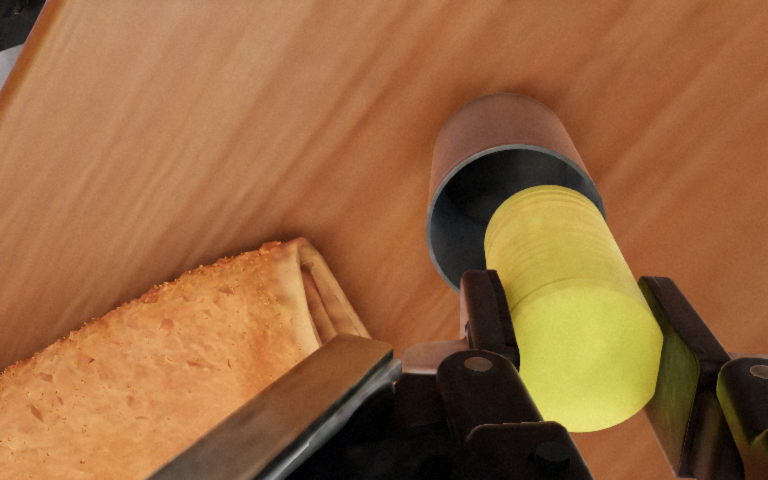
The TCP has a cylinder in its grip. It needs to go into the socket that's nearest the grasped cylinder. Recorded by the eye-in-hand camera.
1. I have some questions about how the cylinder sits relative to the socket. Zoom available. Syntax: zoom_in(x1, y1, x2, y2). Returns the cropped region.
zoom_in(390, 50, 760, 420)
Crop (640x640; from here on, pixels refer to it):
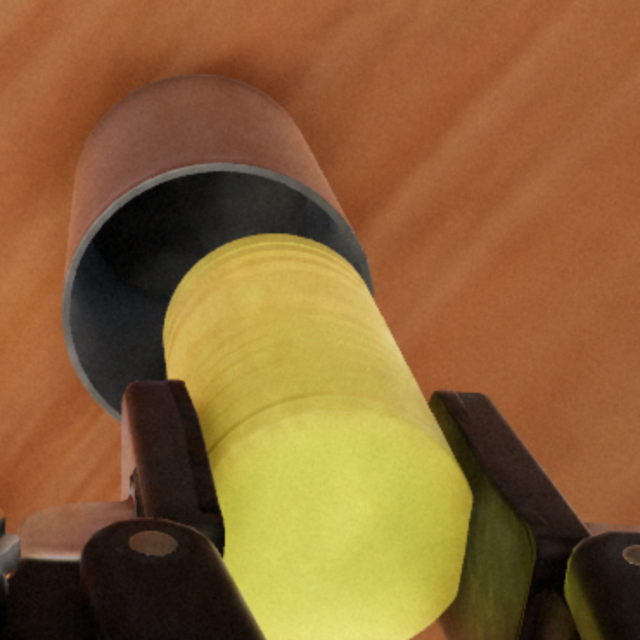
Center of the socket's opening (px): (216, 313)
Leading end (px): (269, 333)
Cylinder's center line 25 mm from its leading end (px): (290, 405)
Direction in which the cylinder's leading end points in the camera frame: [0.07, -0.36, 0.93]
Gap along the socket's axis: 1.6 mm
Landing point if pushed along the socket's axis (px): (267, 329)
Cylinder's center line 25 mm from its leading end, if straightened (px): (289, 407)
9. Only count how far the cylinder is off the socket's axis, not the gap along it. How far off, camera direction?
4.1 mm too far from the camera.
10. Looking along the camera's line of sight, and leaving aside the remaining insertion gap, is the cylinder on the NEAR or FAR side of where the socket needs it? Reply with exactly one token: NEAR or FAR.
FAR
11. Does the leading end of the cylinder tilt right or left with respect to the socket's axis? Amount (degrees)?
Left, 1°
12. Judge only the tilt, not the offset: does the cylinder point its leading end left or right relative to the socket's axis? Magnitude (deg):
Left, 1°
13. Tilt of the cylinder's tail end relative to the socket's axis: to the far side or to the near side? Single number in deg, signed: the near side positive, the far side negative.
1
